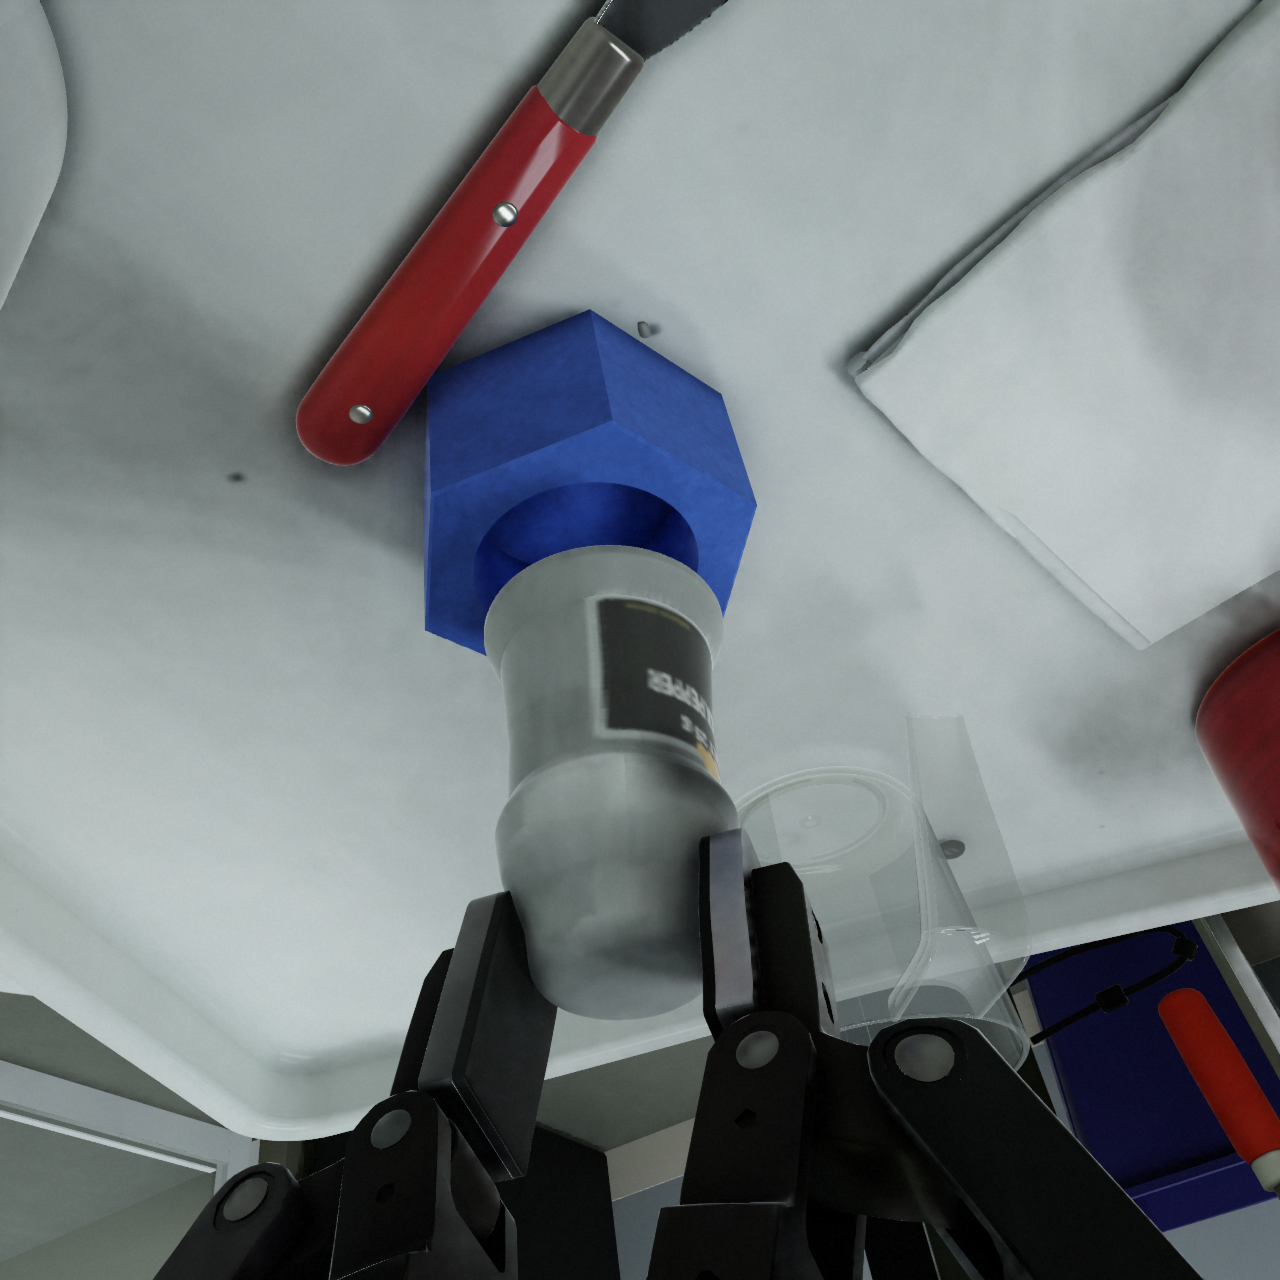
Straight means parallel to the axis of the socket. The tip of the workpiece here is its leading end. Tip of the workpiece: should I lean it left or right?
Left.
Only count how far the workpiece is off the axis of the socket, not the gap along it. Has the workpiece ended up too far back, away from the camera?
No
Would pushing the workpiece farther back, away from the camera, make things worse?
No
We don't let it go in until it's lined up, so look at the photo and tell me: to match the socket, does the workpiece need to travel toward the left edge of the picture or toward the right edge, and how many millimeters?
Toward the left edge, 1.4 mm
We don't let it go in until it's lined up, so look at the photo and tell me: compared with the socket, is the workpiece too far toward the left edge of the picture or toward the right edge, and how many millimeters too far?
Toward the right edge, 1.4 mm
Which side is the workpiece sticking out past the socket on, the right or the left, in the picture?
right
